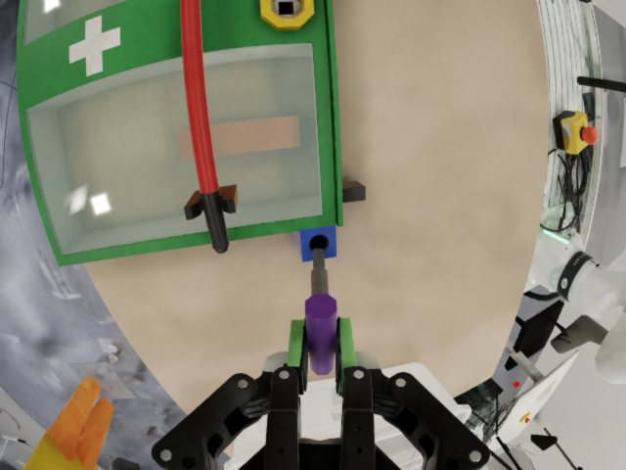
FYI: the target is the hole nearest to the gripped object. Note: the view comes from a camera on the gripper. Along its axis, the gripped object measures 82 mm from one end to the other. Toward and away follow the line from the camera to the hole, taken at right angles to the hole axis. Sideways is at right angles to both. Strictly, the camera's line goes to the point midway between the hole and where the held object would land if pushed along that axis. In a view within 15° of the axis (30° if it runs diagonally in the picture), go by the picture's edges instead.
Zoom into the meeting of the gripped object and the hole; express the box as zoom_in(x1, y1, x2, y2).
zoom_in(270, 210, 370, 310)
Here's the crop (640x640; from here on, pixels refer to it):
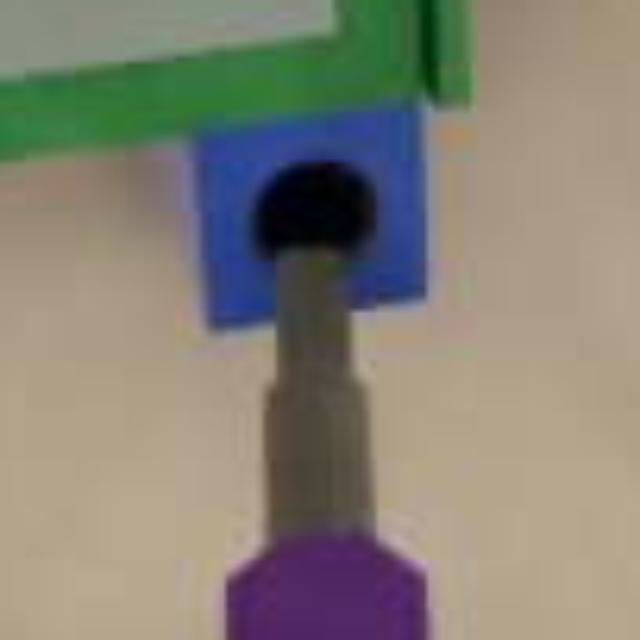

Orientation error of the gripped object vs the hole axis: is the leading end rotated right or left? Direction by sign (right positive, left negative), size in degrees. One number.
16.7

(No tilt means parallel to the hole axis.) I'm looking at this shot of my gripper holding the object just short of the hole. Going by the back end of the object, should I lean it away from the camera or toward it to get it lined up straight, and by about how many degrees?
Toward the camera, 9.8°

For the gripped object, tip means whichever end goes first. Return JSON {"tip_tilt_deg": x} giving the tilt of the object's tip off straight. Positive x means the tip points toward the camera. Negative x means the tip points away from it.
{"tip_tilt_deg": 9.8}

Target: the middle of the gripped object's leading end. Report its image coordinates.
x=311, y=265

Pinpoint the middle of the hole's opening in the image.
x=314, y=218

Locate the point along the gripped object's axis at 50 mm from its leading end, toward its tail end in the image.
x=323, y=616

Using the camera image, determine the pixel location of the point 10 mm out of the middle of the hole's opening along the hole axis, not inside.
x=334, y=254

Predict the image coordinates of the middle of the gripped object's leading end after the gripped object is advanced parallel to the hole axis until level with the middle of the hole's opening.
x=289, y=223

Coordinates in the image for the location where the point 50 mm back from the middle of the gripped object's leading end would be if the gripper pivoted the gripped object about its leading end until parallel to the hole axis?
x=435, y=506
